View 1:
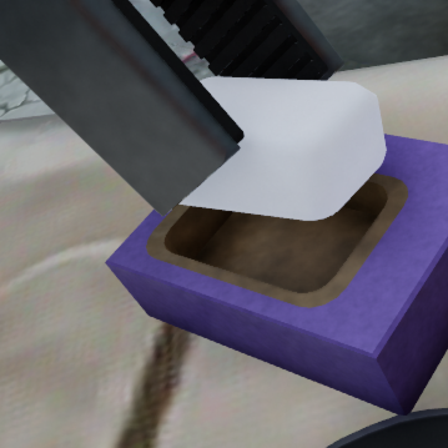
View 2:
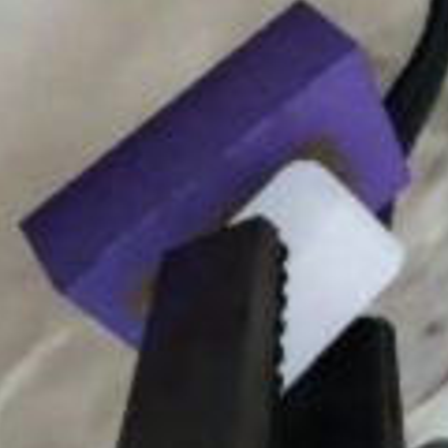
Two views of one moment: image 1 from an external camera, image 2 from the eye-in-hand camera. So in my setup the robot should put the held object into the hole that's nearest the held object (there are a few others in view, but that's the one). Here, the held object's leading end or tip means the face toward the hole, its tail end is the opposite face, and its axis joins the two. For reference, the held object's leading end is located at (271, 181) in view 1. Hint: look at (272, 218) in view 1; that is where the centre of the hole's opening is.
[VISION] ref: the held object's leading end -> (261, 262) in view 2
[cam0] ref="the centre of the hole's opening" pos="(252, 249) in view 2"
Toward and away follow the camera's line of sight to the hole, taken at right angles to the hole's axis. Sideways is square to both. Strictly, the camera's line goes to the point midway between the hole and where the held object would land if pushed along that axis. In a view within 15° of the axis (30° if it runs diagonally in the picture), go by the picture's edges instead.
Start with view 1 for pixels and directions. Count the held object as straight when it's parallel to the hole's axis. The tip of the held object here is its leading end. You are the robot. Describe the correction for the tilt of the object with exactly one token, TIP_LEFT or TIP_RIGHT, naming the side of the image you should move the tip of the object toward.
TIP_RIGHT
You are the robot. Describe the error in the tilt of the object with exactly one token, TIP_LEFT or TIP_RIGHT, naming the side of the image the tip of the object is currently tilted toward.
TIP_LEFT
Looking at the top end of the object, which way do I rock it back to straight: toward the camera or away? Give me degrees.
Toward the camera, 10°
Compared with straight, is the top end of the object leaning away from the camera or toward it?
Away
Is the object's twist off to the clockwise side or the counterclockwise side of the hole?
counterclockwise
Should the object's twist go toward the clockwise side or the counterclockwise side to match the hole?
clockwise
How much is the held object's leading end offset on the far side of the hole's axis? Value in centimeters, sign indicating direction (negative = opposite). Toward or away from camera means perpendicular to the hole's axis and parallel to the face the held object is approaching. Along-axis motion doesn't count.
0.2
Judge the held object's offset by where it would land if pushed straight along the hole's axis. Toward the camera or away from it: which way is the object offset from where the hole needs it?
Away
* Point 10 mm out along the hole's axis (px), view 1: (250, 179)
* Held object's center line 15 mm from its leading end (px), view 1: (251, 106)
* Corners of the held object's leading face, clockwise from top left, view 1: (147, 205), (225, 144), (393, 158), (328, 228)
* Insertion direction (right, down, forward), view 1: [0.28, 0.68, 0.68]
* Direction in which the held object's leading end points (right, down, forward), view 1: [0.14, 0.85, 0.51]
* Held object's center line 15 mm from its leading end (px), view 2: (298, 310)
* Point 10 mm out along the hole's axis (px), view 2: (281, 285)
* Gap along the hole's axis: 0.6 cm
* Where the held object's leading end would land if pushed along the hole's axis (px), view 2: (244, 241)
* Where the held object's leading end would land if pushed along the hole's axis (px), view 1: (282, 203)
